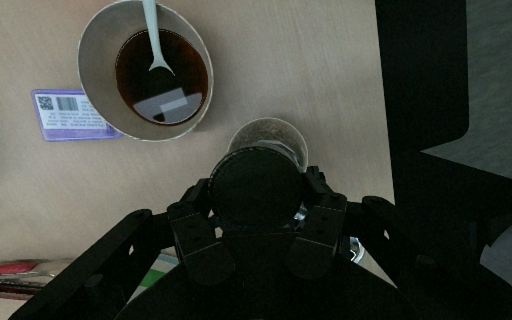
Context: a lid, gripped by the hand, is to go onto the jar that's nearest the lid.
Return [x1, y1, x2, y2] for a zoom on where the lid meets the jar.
[140, 90, 310, 260]
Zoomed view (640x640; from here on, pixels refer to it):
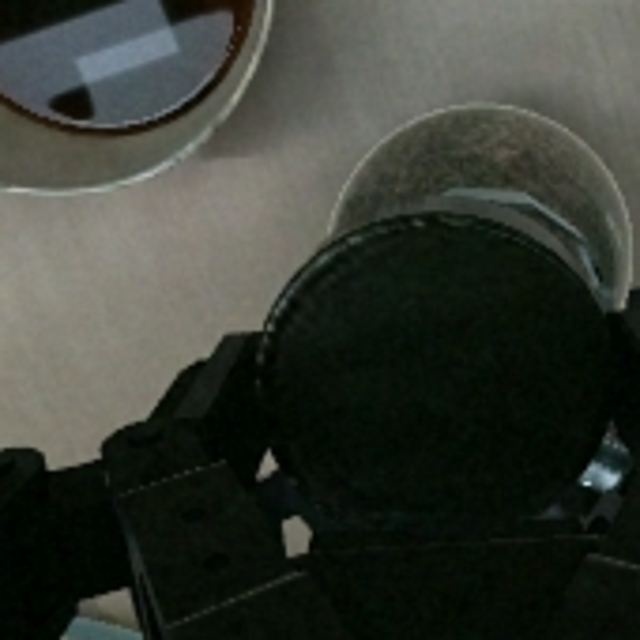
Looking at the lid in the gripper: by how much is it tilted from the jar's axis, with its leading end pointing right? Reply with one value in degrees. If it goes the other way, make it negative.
0
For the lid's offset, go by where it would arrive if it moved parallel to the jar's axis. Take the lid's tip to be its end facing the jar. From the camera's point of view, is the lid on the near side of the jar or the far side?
The near side.
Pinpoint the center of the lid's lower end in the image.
(439, 355)
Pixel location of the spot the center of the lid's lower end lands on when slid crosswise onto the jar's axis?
(491, 364)
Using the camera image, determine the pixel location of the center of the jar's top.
(482, 328)
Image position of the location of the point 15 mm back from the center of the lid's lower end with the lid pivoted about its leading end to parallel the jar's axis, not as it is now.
(442, 387)
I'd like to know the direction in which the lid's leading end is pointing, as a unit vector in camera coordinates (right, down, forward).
[-0.03, -0.28, 0.96]
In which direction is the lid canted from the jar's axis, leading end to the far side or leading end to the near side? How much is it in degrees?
0 deg
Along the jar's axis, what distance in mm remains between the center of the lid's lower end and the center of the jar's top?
20.8 mm
